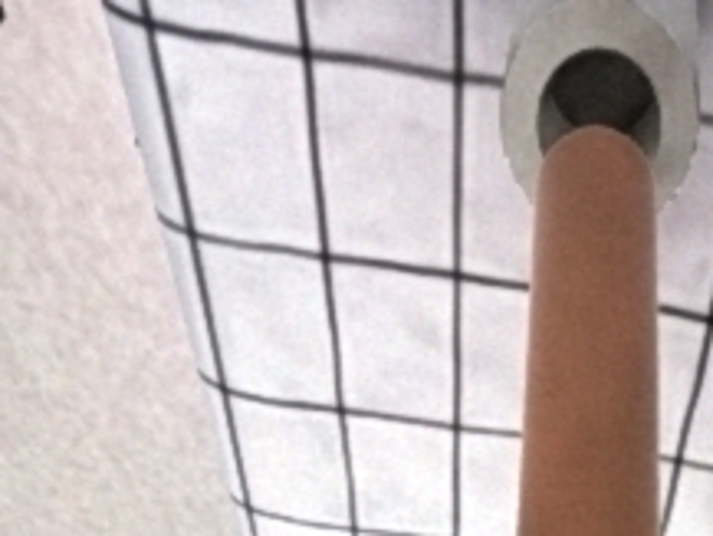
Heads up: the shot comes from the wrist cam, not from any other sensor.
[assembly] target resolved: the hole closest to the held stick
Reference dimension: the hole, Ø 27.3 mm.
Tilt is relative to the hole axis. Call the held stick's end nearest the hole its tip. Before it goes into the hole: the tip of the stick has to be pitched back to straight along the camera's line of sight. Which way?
Away from the lens
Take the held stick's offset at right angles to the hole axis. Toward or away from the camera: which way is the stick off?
Away from the camera
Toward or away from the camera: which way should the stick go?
Toward the camera
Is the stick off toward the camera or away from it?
away
